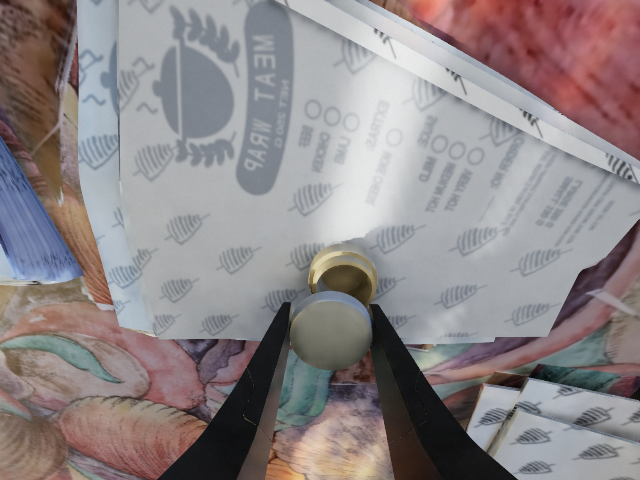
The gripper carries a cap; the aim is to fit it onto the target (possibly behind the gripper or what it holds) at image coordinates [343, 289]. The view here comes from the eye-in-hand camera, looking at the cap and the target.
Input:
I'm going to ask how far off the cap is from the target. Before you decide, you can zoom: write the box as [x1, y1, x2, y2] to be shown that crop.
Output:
[240, 240, 390, 390]
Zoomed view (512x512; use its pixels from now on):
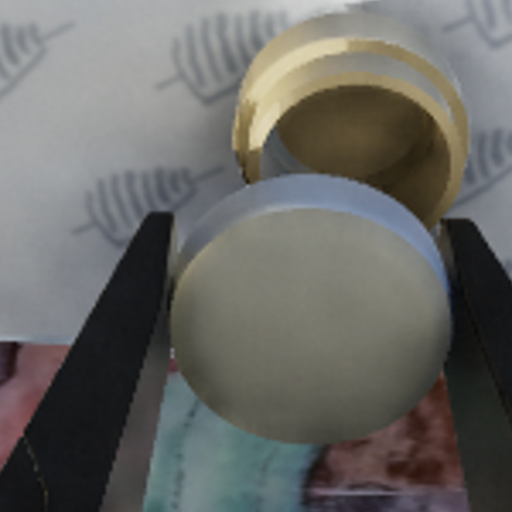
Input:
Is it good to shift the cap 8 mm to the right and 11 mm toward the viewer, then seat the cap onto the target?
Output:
No. Swing the cap's back end 5° away from the viewer, pivoting on its leading end. Then make that move, and push it straight on.
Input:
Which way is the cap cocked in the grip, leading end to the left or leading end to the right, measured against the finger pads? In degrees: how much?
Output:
right, 2°
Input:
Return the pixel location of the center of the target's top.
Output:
x=354, y=169
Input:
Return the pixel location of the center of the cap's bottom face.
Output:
x=308, y=293
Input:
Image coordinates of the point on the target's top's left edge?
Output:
x=246, y=173
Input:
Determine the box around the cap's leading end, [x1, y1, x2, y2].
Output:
[173, 172, 446, 403]
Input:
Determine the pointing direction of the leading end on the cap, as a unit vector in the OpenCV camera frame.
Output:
[0.03, -0.29, 0.96]
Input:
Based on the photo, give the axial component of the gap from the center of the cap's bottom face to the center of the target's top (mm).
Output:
14 mm
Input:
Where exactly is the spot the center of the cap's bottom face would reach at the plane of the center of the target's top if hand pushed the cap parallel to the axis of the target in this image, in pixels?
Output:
x=307, y=229
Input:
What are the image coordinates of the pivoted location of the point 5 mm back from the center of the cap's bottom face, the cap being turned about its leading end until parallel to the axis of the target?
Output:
x=309, y=319
